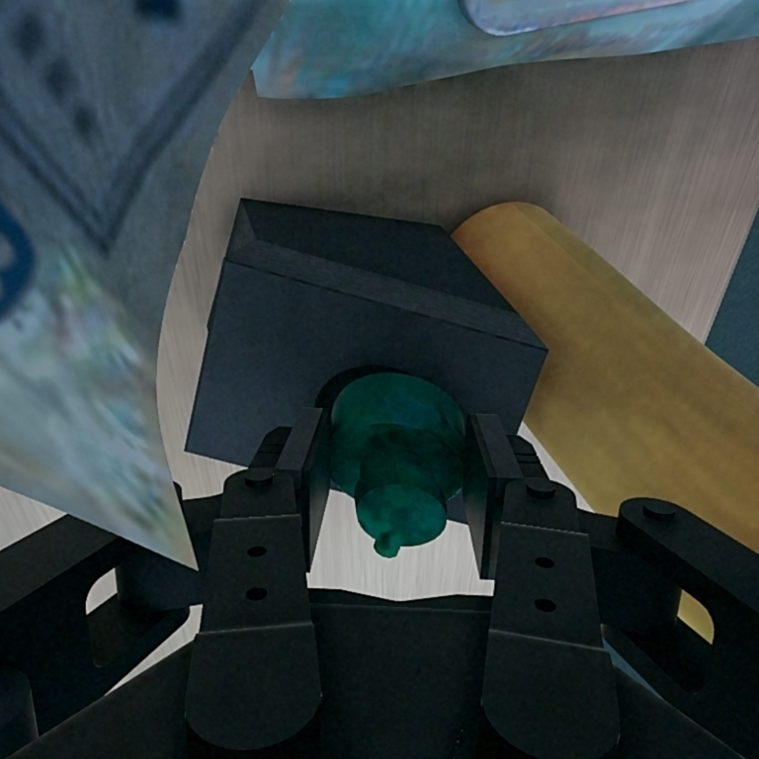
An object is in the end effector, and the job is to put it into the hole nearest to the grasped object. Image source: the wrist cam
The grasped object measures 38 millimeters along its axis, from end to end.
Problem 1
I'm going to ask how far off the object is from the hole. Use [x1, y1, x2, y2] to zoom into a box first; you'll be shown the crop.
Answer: [270, 250, 600, 580]
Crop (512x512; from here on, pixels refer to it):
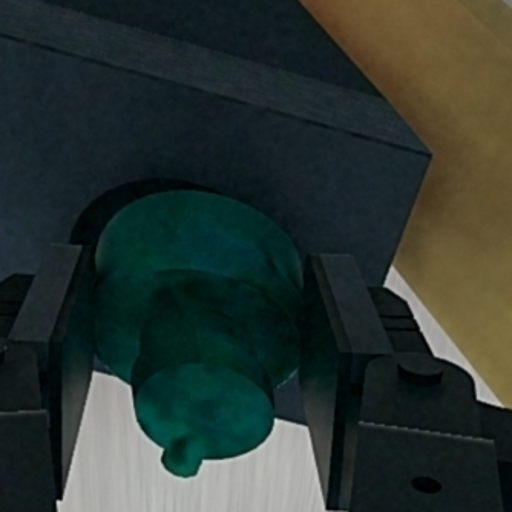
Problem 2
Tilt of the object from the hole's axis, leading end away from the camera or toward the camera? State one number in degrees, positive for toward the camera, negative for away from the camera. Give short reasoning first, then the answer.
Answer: Leading end at (199, 265)
30 mm back along its center line: (202, 384)
If it were straight, that would be at (200, 344)
The difference has a component of 42.0 px away from the camera
At about 6.28 px/mm, that's 42.0 / 6.28 = 6.7 mm
Its tail end leans asin(6.7 / 30) = 13° that way, so its leading end points toward the camera
Final answer: 13
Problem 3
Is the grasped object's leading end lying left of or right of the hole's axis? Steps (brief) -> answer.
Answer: Leading end at (199, 265), hole at (174, 267)
Gap along the axis ≈ 5.8 mm
Pushed straight in, it lands at (198, 253)
Its miss has a component of 24.0 px right
Scale that way ≈ 5.69 px/mm
Offset = 24.0 / 5.69 = 4.2 mm
Final answer: Right
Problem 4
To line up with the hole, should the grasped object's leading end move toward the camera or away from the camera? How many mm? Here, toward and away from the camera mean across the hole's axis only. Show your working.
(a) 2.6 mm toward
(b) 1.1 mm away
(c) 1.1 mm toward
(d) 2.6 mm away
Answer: Leading end at (199, 265), hole at (174, 267)
Gap along the axis ≈ 5.8 mm
Pushed straight in, it lands at (198, 253)
Its miss has a component of 14.0 px toward the camera
Scale that way ≈ 5.3 px/mm
Offset = 14.0 / 5.3 = 2.6 mm
Final answer: d
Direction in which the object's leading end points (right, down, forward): [0.01, -0.52, 0.86]
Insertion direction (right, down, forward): [0.02, -0.31, 0.95]
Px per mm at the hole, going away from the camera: 5.3
